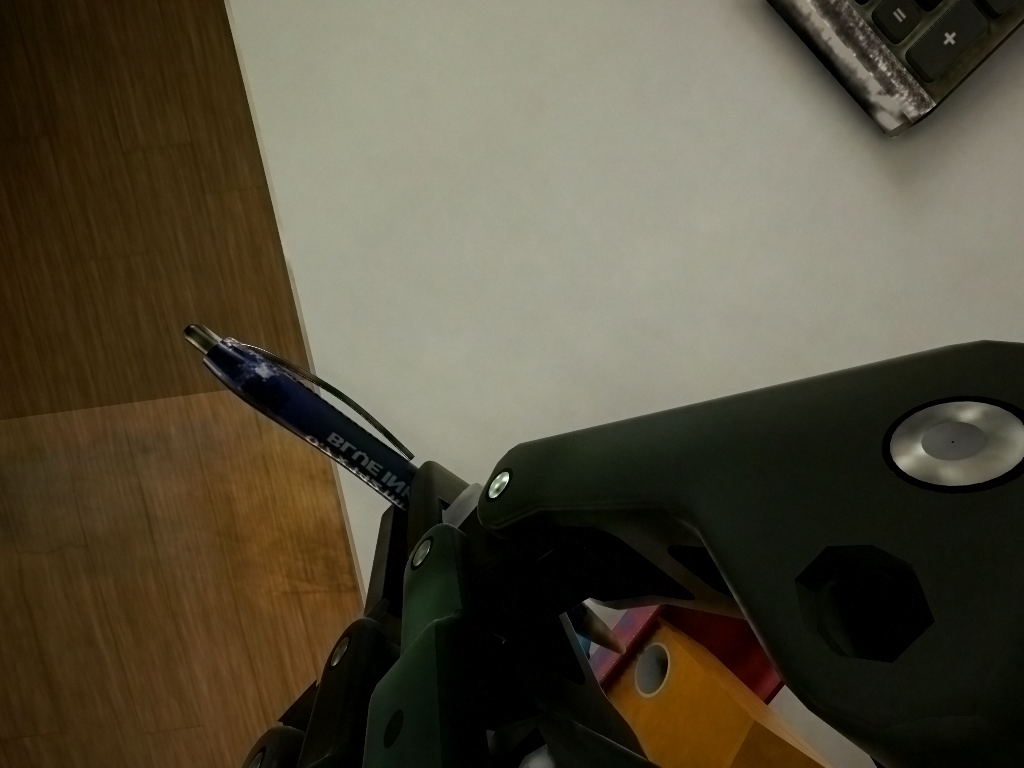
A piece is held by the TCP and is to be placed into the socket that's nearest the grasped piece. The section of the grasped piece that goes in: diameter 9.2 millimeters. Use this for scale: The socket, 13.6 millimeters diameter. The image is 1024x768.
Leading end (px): [623, 650]
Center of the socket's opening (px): [651, 668]
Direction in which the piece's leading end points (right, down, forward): [0.75, 0.64, 0.18]
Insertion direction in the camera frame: [0.81, 0.58, 0.06]
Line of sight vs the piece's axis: 50°
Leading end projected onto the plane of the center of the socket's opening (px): [654, 671]
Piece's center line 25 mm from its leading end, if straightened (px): [554, 604]
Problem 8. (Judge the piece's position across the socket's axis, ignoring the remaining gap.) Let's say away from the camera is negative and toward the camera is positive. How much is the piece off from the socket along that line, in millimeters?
+1.5 mm
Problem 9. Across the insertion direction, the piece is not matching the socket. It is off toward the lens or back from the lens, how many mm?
Toward the lens, 1.5 mm.
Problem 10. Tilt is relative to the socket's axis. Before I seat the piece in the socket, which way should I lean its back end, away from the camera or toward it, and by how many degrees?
Away from the camera, by 8 degrees.
